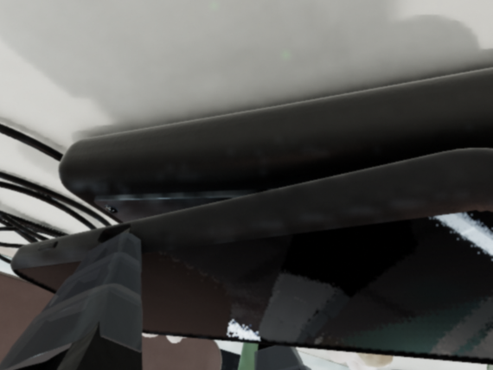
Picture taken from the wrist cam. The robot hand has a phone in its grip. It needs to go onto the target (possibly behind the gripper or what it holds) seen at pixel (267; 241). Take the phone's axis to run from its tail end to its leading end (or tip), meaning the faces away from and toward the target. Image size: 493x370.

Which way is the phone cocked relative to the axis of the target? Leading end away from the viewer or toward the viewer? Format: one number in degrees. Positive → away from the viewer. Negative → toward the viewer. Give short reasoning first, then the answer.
If it were straight, the phone would be seen about 77° from end-on
It's seen about 69° from end-on
Its tail end leans 77 - 69 = 8° toward the viewer, so its leading end points away from the viewer
Answer: +8

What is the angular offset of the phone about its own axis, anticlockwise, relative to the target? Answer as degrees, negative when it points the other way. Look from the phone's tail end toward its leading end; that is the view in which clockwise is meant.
+10

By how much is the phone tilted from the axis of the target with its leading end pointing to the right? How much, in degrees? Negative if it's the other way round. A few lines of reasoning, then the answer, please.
Leading end at (221, 275)
10 mm back along its center line: (214, 304)
If it were straight, that would be at (214, 304)
The difference has a component of 0.3 px to the right
At about 3.02 px/mm, that's 0.3 / 3.02 = 0.1 mm
Its tail end leans asin(0.1 / 10) = 1° that way, so its leading end points to the left
Answer: -1

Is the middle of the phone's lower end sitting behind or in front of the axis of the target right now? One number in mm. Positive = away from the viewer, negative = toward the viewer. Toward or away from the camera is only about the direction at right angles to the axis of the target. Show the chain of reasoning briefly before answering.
Leading end at (221, 275), target at (267, 241)
Gap along the axis ≈ 15.0 mm
Pushed straight on, it lands at (231, 236)
Its miss has a component of 2.6 px away from the viewer
Scale that way ≈ 0.96 px/mm
Offset = 2.6 / 0.96 = 2.7 mm
Answer: +2.7

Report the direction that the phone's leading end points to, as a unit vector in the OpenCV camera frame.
[0.23, -0.79, 0.57]
